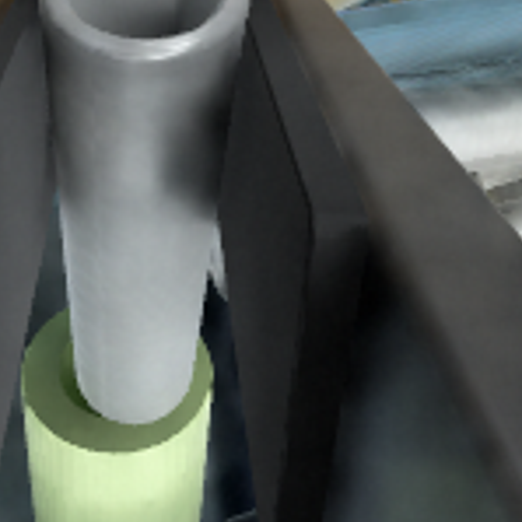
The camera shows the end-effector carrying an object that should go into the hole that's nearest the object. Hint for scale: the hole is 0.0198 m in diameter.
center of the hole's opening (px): [117, 366]
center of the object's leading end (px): [134, 366]
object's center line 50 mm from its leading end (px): [138, 185]
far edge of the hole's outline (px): [117, 320]
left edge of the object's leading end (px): [75, 366]
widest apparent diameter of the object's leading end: 117 px
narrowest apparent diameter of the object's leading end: 114 px
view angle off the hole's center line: 38°
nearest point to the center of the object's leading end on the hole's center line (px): [116, 345]
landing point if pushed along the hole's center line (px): [133, 387]
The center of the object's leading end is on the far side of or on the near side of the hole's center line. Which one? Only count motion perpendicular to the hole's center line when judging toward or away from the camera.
near side
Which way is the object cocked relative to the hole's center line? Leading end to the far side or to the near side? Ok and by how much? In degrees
far side, 15°
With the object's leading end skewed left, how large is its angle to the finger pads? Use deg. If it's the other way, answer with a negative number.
0
